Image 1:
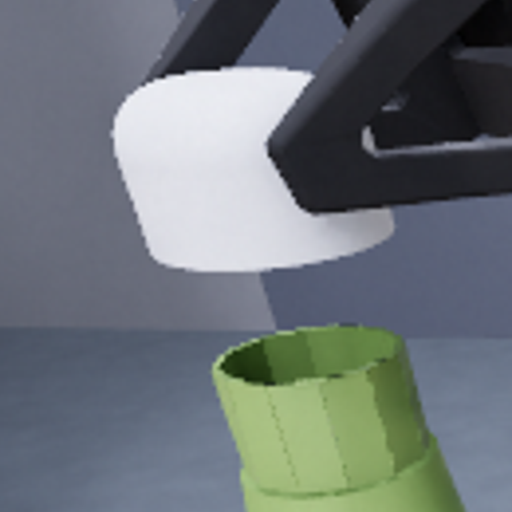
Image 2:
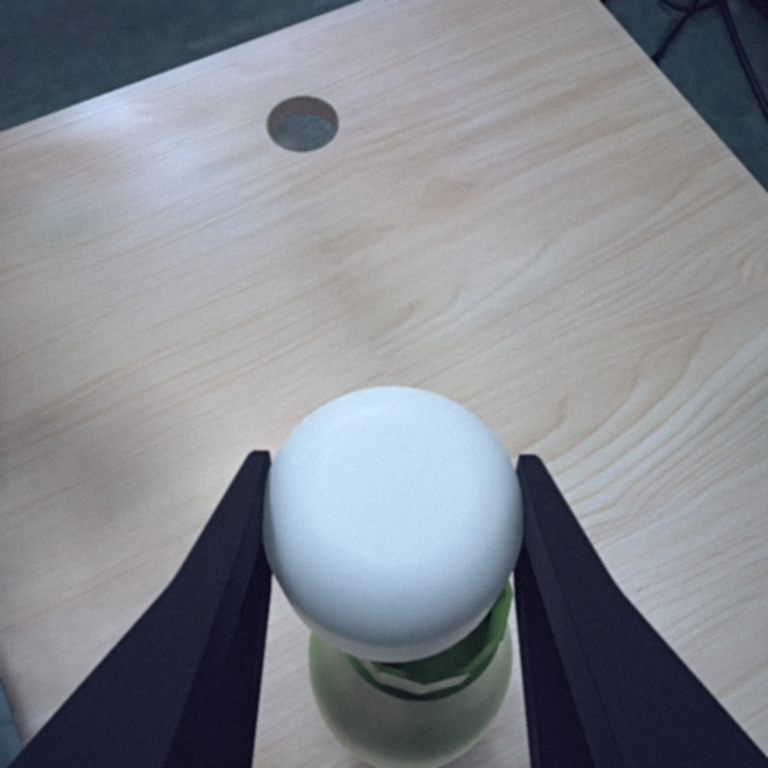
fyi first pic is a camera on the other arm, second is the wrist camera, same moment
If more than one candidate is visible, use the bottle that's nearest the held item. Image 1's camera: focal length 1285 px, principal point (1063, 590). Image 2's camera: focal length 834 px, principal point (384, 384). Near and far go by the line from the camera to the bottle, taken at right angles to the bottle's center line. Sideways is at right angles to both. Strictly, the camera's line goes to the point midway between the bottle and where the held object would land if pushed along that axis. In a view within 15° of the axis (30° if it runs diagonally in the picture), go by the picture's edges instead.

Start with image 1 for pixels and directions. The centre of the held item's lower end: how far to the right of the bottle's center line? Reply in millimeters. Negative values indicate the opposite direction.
0.3

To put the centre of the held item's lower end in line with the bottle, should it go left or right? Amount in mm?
left, 0.3 mm

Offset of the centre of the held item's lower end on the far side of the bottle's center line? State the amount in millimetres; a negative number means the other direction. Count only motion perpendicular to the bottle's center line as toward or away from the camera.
-8.8

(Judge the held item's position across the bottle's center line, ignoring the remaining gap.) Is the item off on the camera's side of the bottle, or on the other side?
the camera's side
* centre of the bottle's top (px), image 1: (310, 353)
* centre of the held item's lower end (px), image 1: (277, 239)
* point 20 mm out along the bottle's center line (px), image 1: (282, 262)
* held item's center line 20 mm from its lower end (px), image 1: (246, 136)
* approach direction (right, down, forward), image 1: [-0.01, 0.86, 0.51]
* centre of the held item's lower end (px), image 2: (391, 540)
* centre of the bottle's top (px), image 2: (424, 591)
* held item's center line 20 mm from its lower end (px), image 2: (393, 510)
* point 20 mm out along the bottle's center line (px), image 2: (430, 571)
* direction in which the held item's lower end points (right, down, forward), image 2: [-0.01, 0.42, 0.91]
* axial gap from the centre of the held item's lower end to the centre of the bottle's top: 27.1 mm
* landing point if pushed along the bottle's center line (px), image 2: (388, 571)
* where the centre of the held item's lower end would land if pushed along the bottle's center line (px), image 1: (315, 366)
